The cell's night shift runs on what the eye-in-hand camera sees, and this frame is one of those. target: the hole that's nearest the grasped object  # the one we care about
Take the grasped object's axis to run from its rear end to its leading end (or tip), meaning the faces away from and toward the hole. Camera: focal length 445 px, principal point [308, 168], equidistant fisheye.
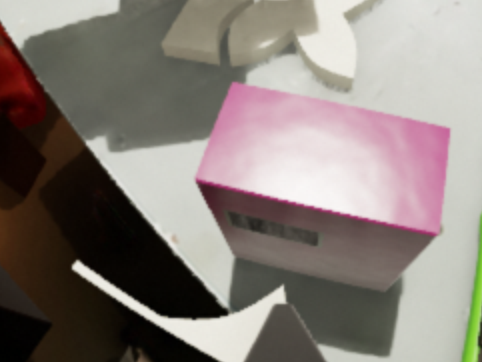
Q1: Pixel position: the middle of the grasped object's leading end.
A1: [283, 288]

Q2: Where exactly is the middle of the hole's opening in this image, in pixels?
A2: [273, 229]

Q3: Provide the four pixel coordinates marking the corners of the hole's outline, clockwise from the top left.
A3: [226, 210], [318, 232], [317, 246], [233, 226]

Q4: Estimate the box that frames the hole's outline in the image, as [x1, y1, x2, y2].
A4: [226, 210, 318, 246]

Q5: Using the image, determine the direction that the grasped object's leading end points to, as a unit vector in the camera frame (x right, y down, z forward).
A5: [0.43, -0.77, 0.46]

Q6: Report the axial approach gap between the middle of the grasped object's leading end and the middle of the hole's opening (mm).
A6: 15 mm

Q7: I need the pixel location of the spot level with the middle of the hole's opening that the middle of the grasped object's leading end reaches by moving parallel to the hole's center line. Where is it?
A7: [297, 238]

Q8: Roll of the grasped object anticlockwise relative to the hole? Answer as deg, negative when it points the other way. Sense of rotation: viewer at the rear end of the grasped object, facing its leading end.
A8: -2

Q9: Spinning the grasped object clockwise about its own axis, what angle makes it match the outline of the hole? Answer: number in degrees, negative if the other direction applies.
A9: -2

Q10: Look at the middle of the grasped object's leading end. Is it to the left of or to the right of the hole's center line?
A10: Right

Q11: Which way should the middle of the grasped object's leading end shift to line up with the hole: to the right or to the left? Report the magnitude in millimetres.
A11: Left, 7 mm

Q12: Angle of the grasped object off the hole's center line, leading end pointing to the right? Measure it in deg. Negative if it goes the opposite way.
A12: +13

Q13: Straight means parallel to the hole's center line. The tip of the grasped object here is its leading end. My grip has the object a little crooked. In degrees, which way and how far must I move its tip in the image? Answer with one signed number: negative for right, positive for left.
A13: 13°

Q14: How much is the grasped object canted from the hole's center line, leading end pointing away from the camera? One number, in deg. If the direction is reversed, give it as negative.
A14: +2

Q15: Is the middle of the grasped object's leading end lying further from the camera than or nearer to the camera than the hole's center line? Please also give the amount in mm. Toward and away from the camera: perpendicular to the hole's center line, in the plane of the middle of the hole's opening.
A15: Further, 2 mm
